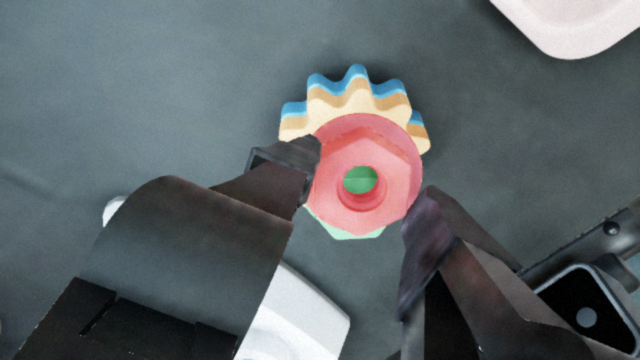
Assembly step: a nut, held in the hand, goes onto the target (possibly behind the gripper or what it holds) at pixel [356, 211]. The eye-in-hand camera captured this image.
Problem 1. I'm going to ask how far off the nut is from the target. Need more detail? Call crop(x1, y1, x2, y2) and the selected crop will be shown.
crop(230, 60, 490, 320)
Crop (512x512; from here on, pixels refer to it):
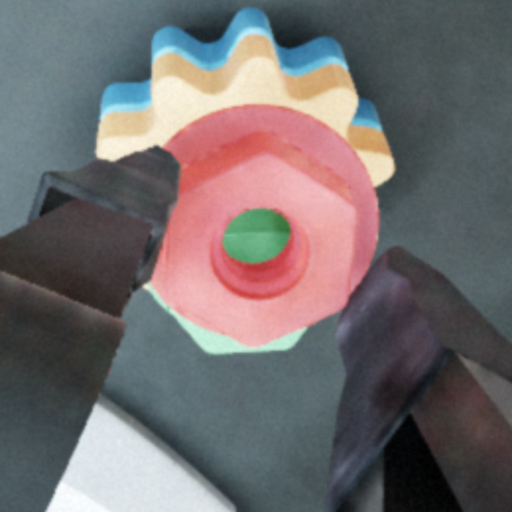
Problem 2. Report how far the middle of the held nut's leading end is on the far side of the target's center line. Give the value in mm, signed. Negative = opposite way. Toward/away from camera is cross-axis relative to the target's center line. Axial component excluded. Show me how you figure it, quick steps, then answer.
Leading end at [254, 222], target at [248, 298]
Gap along the axis ≈ 5.7 mm
Pushed straight on, it lands at [251, 200]
Its miss has a component of 97.1 px to the near side
Scale that way ≈ 5.27 px/mm
Offset = 97.1 / 5.27 = 18.4 mm
So: -18.4
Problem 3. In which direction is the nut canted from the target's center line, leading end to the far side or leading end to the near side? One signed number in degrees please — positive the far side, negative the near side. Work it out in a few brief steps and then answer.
Leading end at [254, 222]
10 mm back along its center line: [258, 247]
If it were straight, that would be at [260, 265]
The difference has a component of 16.8 px to the near side
At about 5.99 px/mm, that's 16.8 / 5.99 = 2.8 mm
Its back end leans asin(2.8 / 10) = 16° that way, so its leading end points to the far side
So: 16
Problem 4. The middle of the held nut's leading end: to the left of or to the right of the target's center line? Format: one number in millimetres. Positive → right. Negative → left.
2.3
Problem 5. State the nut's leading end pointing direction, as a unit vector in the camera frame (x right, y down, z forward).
[0.02, -0.34, 0.94]
